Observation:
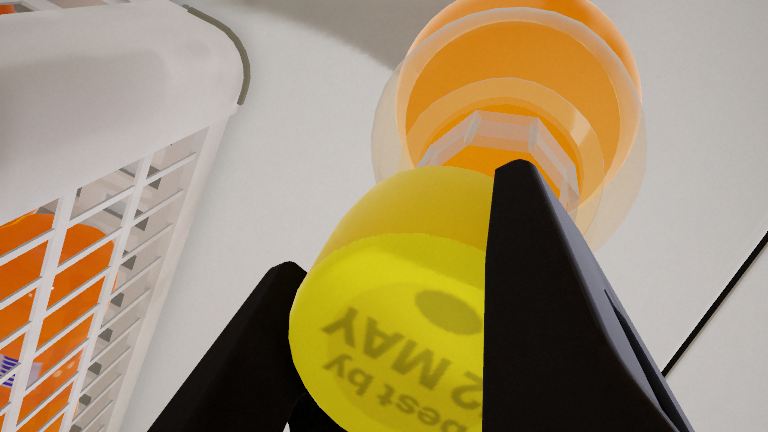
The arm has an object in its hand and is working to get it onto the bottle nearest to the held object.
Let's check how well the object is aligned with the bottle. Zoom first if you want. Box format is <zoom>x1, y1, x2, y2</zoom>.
<zoom>240, 32, 640, 432</zoom>
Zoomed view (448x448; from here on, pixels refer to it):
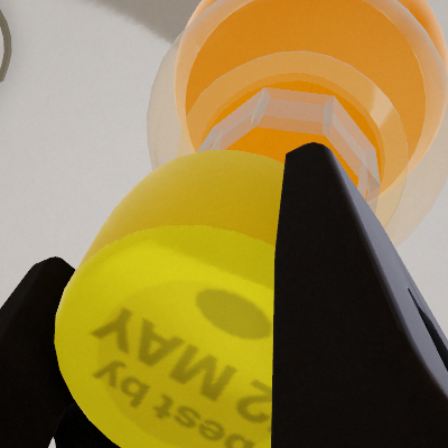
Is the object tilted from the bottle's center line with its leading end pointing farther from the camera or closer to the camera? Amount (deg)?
Closer, 5°
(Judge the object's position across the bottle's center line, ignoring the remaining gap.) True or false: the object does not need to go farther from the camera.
True
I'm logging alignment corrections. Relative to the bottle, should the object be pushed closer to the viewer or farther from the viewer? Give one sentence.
It should be pushed closer to the viewer.
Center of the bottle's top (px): (279, 208)
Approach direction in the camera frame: [0.22, -0.34, 0.91]
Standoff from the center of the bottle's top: 8.0 mm
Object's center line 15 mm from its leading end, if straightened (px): (207, 335)
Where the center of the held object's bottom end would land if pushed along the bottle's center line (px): (238, 239)
